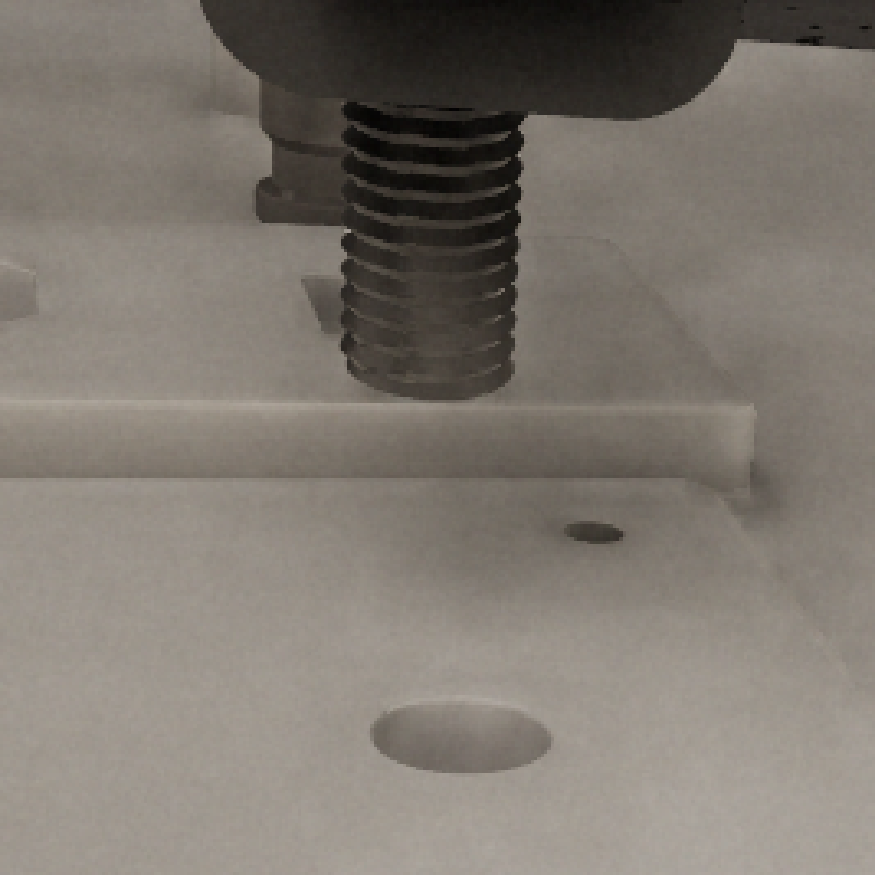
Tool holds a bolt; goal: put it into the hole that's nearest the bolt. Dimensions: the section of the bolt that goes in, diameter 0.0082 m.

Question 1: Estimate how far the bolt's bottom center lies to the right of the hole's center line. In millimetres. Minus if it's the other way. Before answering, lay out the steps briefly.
Bottom at (427, 367), hole at (462, 733)
Gap along the axis ≈ 18.9 mm
Pushed straight in, it lands at (420, 712)
Its miss has a component of 42.3 px left
Scale that way ≈ 19.91 px/mm
Offset = 42.3 / 19.91 = 2.1 mm
Answer: -2.1
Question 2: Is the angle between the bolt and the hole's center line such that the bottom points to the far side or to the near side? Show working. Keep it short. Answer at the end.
If it were straight, the bolt would be seen about 73° from end-on
It's seen about 68° from end-on
Its upper end leans 73 - 68 = 5° to the near side, so its bottom points to the far side
Answer: Far side
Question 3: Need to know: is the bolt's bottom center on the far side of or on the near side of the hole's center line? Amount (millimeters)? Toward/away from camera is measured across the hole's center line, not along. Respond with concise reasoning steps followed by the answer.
Bottom at (427, 367), hole at (462, 733)
Gap along the axis ≈ 18.9 mm
Pushed straight in, it lands at (420, 712)
Its miss has a component of 20.5 px to the far side
Scale that way ≈ 8.11 px/mm
Offset = 20.5 / 8.11 = 2.5 mm
Answer: Far side, 2.5 mm
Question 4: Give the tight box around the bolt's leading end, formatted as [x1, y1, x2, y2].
[339, 335, 513, 400]
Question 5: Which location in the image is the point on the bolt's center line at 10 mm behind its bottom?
(433, 170)
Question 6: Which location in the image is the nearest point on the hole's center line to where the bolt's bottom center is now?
(472, 385)
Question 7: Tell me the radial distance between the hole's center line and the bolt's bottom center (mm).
3.3 mm
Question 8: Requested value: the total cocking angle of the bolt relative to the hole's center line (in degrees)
5 degrees
